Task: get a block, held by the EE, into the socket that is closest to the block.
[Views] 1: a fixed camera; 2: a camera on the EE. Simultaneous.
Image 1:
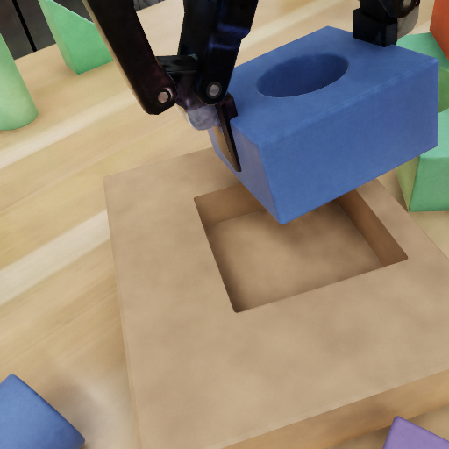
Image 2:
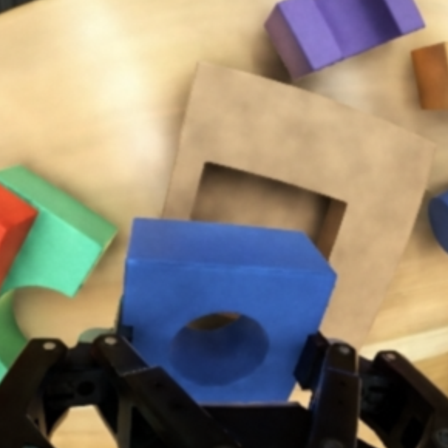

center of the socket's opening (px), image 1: [289, 224]
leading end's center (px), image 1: [314, 150]
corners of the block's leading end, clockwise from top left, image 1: [214, 153], [337, 94], [440, 146], [281, 227]
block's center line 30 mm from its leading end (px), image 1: [302, 91]
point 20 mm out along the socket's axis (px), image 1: [288, 192]
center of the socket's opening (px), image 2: [257, 253]
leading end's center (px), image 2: [209, 298]
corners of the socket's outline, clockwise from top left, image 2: [203, 160], [348, 201], [299, 332], [167, 302]
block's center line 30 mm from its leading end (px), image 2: [217, 340]
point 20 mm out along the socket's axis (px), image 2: [264, 268]
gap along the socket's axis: 22.5 mm
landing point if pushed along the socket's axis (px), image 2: [208, 279]
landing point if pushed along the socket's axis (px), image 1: [313, 187]

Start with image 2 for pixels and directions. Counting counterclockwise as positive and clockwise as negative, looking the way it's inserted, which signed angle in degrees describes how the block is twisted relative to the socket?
8°

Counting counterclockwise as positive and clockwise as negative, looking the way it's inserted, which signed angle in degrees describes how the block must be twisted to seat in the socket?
-8°

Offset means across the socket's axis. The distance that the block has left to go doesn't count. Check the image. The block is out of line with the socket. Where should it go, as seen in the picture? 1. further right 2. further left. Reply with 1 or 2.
1

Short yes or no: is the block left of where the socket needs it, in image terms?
Yes

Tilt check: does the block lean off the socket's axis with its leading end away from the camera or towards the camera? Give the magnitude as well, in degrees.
towards, 10°

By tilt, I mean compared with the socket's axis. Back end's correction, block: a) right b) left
b

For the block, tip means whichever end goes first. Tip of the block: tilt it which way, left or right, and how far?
3° to the right

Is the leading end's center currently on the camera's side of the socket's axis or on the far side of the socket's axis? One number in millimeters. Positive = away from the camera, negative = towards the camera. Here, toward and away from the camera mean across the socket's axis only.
6.9

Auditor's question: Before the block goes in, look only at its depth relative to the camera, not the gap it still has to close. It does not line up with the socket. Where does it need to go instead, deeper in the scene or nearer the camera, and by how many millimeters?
Nearer the camera, 6.9 mm

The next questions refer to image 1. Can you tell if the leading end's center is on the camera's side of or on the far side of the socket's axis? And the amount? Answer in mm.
far side, 26.4 mm
